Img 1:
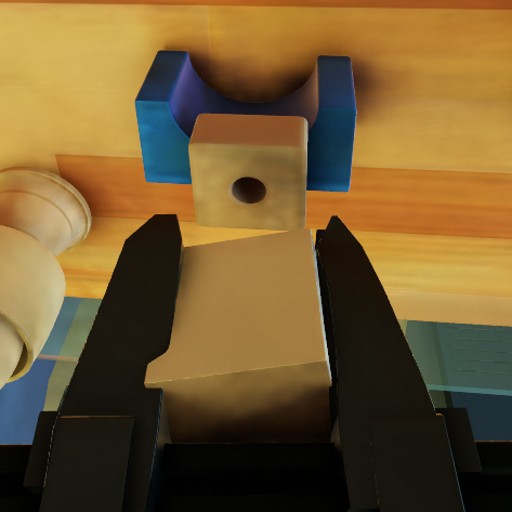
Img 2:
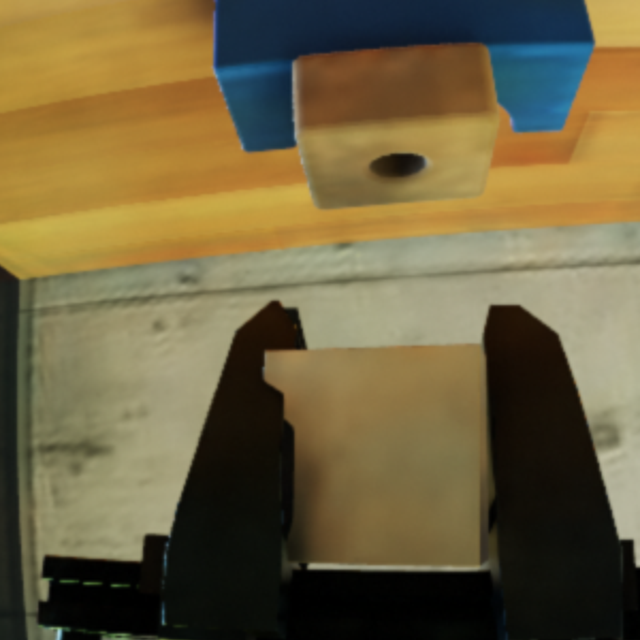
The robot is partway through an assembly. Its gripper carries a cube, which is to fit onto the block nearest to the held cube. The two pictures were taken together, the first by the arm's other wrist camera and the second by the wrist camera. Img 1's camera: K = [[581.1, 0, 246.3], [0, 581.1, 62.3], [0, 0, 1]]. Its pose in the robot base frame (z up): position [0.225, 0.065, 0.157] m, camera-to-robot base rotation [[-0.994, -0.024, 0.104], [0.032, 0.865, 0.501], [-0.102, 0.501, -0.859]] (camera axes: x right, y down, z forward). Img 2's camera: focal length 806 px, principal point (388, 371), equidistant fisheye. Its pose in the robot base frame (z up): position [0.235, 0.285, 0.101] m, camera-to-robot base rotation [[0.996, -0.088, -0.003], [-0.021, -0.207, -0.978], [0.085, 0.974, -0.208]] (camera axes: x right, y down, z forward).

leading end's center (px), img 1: (252, 287)
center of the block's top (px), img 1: (248, 190)
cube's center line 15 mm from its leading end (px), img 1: (252, 351)
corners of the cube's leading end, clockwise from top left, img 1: (166, 249), (310, 227), (331, 322), (201, 340)
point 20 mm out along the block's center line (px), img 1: (239, 250)
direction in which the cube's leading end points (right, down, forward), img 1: [0.01, -0.47, 0.88]
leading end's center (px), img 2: (390, 365)
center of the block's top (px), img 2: (399, 169)
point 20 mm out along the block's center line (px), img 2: (411, 288)
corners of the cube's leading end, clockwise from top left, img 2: (264, 350), (480, 343), (495, 378), (322, 382)
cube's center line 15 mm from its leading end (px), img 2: (389, 466)
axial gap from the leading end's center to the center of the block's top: 31.2 mm
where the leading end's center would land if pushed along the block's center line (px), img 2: (373, 176)
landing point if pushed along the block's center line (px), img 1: (263, 186)

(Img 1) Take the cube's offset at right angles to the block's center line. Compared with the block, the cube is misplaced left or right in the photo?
Right

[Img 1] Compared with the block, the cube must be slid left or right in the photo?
Left

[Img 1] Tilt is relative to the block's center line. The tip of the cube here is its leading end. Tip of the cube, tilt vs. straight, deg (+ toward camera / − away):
-2.8°

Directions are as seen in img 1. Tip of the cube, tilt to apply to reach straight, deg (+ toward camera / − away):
2.8°

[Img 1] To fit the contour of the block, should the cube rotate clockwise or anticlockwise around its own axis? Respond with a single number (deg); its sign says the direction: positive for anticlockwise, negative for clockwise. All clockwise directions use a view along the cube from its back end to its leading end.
-10.5

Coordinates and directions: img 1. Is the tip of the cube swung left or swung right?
It's swung left.

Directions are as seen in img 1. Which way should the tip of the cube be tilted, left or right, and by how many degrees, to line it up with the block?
Right, 5.1 degrees

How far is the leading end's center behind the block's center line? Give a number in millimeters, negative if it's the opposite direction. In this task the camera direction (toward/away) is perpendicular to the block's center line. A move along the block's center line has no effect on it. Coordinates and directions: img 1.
-2.2

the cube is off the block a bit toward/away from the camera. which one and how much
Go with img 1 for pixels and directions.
toward, 2.2 mm

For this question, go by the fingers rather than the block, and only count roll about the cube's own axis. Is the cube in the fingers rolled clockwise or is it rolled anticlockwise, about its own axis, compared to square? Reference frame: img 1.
anticlockwise

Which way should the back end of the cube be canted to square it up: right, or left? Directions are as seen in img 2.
It should be canted right.

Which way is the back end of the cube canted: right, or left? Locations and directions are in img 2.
It's canted left.
